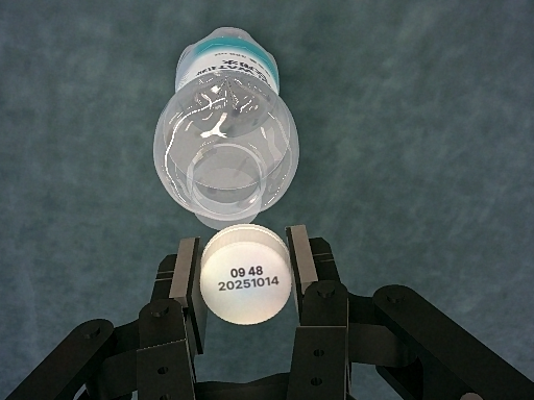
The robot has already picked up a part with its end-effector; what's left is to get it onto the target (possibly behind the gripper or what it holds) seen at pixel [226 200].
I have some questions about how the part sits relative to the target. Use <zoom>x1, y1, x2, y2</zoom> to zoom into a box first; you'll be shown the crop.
<zoom>100, 130, 350, 380</zoom>
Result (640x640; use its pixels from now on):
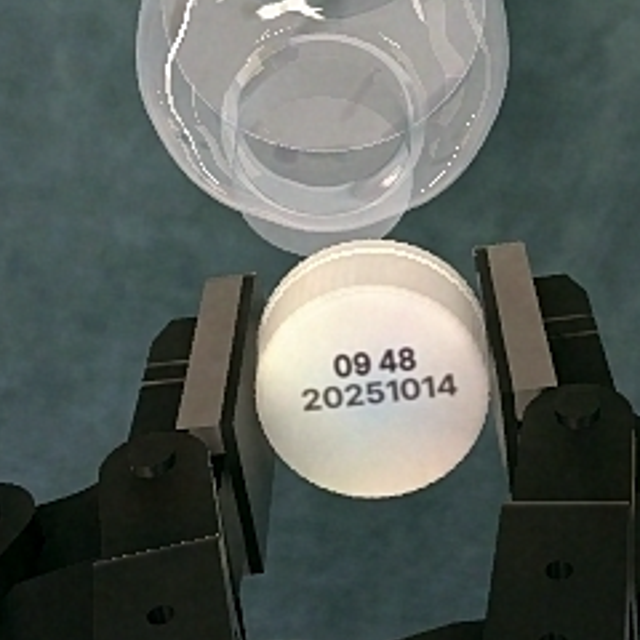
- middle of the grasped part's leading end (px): [373, 347]
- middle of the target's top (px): [322, 179]
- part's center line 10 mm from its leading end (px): [373, 380]
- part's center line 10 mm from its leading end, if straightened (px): [375, 391]
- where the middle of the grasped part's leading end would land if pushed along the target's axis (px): [370, 277]
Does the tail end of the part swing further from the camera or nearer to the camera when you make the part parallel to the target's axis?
further
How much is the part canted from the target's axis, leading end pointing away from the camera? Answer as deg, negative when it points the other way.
10
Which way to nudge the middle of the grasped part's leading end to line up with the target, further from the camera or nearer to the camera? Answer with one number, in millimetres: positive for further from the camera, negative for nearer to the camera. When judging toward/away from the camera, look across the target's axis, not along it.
-15.9
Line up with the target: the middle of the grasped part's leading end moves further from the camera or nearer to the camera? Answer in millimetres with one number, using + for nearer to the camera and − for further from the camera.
15.9
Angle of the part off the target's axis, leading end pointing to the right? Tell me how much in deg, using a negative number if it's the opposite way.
2
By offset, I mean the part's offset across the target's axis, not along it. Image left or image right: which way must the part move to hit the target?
Image left
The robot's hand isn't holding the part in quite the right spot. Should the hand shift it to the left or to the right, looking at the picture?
It should shift it to the left.
